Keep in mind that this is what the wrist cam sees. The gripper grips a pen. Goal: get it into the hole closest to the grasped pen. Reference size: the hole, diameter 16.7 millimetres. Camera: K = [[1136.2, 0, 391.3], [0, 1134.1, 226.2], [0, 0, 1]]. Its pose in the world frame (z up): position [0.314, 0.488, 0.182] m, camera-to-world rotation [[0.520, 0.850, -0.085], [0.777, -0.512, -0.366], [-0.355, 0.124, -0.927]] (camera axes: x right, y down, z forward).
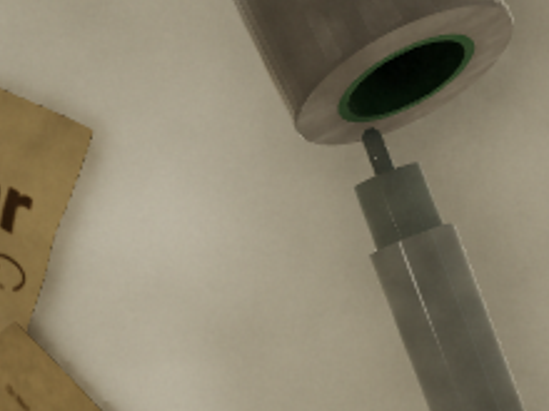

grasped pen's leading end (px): (368, 128)
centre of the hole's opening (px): (406, 79)
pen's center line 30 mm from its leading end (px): (452, 346)
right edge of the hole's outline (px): (464, 49)
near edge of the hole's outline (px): (396, 56)
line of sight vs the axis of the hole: 68 deg
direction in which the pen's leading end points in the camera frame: [-0.36, -0.93, 0.07]
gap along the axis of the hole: 2.6 mm
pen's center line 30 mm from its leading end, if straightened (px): (474, 333)
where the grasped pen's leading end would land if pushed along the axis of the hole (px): (359, 111)
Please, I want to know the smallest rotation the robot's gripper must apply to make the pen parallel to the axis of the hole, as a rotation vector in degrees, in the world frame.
[-2, -8, 10]
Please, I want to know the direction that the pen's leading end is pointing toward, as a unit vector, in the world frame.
[-0.98, 0.17, -0.05]
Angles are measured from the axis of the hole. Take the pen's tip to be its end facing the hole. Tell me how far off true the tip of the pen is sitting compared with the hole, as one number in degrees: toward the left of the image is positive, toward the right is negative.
-7°
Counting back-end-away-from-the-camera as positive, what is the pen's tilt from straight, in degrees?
11 degrees
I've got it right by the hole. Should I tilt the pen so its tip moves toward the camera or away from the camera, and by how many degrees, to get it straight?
Tip away from the camera, 11°
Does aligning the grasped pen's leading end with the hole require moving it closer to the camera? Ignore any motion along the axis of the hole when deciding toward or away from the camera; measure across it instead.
yes
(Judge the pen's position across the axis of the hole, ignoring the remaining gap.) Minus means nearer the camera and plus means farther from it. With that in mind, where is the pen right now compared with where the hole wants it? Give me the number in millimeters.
+2.0 mm
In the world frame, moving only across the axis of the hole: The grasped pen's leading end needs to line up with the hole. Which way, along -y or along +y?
+y
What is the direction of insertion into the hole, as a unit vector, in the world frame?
[-0.98, 0.00, -0.20]
